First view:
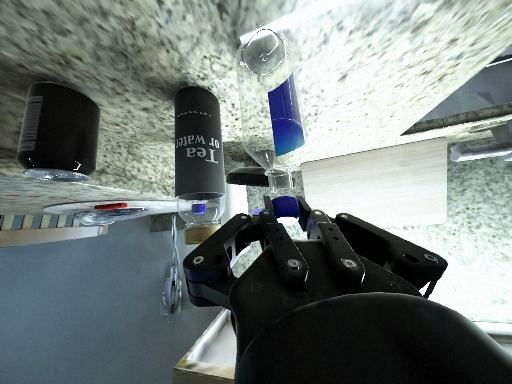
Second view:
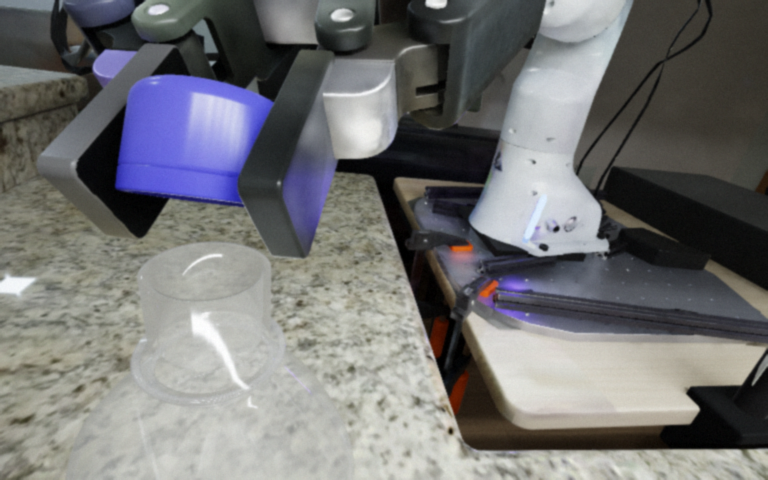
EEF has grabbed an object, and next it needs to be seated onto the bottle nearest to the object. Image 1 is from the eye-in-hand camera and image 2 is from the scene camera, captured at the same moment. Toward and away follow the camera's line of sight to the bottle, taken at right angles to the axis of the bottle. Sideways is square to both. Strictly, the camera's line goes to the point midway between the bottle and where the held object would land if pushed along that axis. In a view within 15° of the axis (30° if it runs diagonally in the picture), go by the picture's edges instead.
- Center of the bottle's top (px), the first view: [281, 190]
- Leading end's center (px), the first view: [283, 203]
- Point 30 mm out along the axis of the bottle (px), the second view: [198, 121]
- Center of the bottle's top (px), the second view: [208, 269]
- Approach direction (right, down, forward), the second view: [-0.14, 0.89, 0.44]
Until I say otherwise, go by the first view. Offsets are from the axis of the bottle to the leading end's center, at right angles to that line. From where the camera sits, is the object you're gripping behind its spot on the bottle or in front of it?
In front
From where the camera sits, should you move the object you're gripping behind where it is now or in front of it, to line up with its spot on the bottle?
Behind
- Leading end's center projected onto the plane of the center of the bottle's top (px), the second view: [210, 265]
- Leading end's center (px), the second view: [206, 201]
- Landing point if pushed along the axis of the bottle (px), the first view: [281, 190]
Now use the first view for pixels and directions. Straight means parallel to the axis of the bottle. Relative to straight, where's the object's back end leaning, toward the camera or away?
It's leaning toward the camera.
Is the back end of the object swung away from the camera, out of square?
No
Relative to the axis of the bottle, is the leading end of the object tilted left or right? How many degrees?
0°
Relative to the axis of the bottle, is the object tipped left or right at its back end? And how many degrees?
0°
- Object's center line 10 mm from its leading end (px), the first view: [284, 212]
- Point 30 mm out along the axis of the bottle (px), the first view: [285, 218]
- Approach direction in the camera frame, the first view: [-0.10, -0.98, 0.17]
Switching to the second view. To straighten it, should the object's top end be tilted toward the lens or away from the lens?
Toward the lens, 24 degrees.
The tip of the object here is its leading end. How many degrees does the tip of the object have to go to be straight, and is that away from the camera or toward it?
24°, away from the camera
